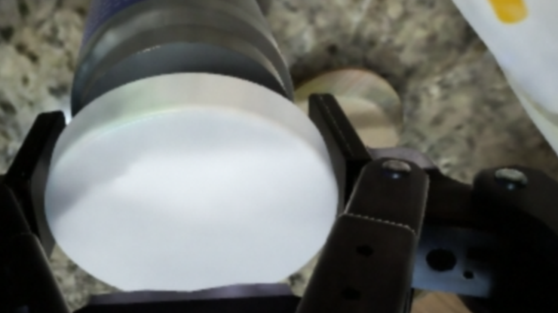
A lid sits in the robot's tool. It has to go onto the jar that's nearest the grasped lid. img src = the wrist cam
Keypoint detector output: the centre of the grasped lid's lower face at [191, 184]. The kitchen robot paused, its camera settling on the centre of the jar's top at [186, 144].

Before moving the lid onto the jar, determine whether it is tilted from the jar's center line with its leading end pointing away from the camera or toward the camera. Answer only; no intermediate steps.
toward
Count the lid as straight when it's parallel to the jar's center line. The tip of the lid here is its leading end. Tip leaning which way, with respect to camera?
Toward the camera.
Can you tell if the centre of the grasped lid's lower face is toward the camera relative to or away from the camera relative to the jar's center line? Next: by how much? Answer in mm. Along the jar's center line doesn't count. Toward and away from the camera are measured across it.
0 mm
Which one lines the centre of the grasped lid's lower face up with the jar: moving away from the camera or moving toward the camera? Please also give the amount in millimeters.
0 mm
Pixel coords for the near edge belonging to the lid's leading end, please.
[179, 71]
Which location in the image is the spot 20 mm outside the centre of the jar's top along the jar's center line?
[191, 194]
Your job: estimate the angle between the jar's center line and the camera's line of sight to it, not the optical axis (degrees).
35
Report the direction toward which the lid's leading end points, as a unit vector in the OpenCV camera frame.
[-0.01, -0.63, 0.78]
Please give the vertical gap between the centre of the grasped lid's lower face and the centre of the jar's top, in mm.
16
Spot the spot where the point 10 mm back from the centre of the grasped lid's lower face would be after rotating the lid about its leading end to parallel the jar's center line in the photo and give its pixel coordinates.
[193, 213]
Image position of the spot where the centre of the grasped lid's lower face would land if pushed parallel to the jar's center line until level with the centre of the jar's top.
[187, 145]
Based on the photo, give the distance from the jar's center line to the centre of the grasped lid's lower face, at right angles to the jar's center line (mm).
0
